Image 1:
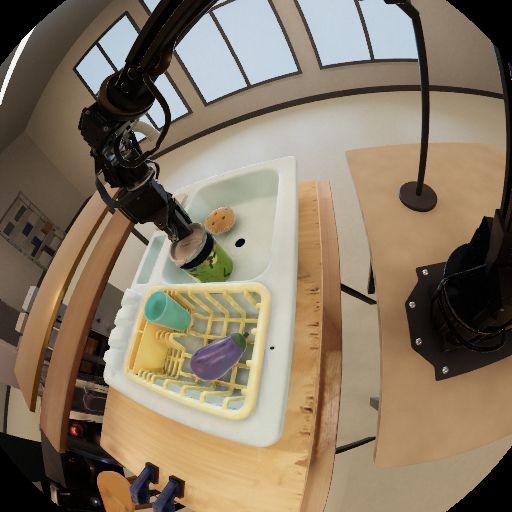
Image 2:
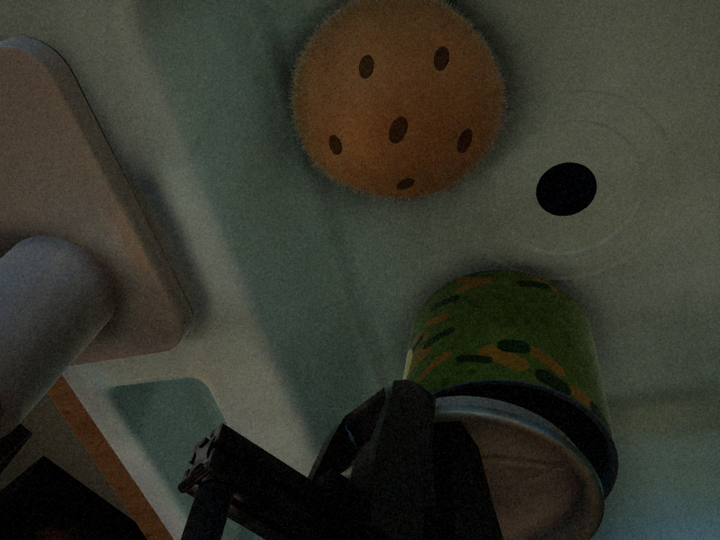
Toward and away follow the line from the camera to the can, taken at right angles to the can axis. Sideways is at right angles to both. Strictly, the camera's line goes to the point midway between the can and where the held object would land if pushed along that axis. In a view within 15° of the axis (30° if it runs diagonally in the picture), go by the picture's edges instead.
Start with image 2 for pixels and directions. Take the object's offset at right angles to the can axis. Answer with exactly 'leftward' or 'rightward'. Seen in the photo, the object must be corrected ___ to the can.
rightward
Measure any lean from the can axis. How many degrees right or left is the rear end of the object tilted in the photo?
3° left.
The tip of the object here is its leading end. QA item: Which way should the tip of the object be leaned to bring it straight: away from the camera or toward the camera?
The tip should be leaned 2° away from the camera.
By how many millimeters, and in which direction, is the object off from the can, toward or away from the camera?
2.9 mm toward the camera
